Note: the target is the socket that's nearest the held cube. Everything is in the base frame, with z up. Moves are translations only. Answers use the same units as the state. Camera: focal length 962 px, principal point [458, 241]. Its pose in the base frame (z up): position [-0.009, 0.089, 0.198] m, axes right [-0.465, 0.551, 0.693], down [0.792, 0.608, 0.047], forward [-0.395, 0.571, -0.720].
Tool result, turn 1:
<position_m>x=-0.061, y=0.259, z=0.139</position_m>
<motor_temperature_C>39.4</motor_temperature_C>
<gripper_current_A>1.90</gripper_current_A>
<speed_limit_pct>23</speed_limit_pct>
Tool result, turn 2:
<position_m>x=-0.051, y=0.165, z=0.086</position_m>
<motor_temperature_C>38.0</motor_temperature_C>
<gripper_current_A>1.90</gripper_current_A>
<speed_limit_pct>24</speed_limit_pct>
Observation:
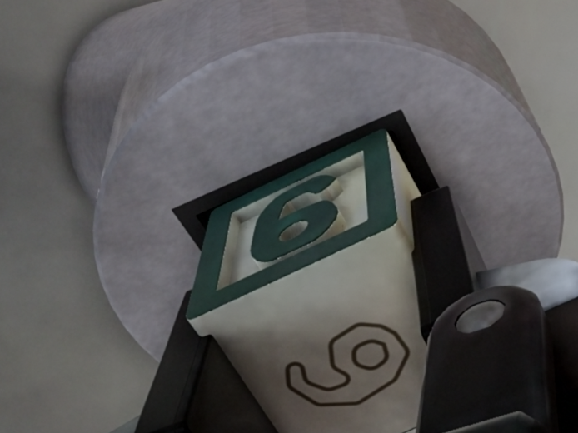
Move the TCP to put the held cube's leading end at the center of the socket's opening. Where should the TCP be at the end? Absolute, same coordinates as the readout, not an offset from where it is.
x=-0.052, y=0.168, z=0.081
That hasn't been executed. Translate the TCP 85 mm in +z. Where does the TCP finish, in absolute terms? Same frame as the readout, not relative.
x=-0.051, y=0.165, z=0.171
